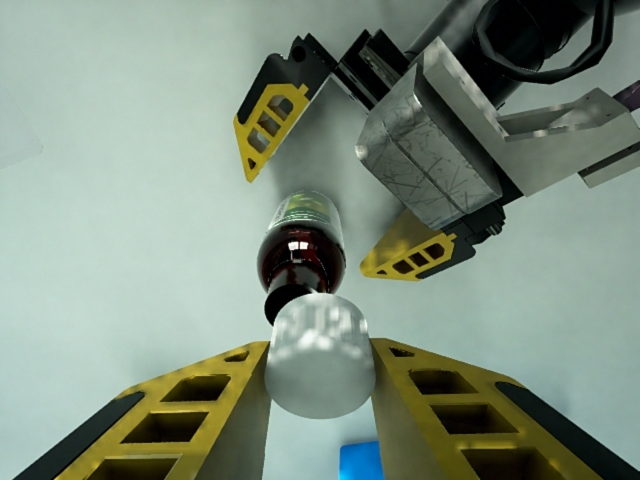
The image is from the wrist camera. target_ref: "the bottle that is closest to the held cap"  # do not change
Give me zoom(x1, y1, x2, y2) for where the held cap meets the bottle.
zoom(210, 240, 440, 470)
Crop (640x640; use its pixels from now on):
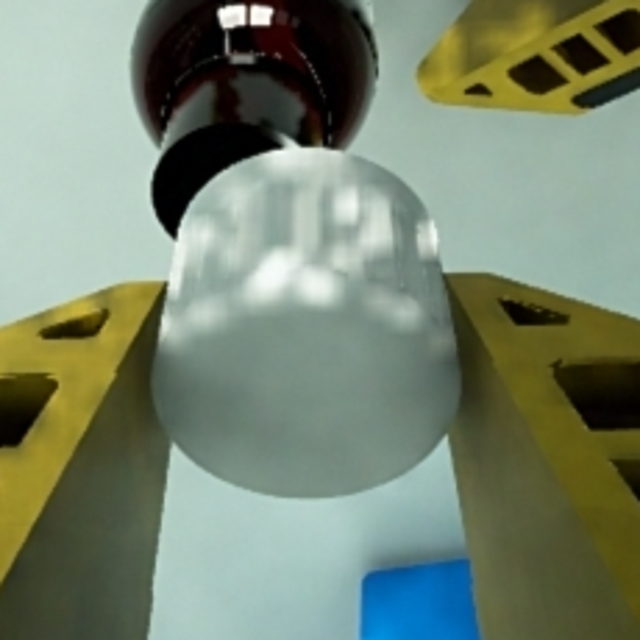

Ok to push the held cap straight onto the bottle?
Not yet. Move the held cap 9.6 mm left and 11.7 mm away from the camera. Then slide it straight on.

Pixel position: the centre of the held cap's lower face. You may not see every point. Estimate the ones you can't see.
(307, 254)

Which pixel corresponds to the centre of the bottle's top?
(236, 196)

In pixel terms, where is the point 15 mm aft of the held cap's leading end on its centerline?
(306, 361)

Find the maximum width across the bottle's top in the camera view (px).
173

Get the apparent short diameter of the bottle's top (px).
142

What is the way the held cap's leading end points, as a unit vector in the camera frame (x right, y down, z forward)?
[0.01, -0.42, 0.91]

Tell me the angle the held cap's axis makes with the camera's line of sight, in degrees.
42.0

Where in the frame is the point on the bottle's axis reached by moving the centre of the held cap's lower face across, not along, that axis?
(219, 326)

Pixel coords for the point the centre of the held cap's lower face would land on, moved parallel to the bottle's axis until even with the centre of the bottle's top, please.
(308, 134)

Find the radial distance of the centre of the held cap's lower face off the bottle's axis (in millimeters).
15.1
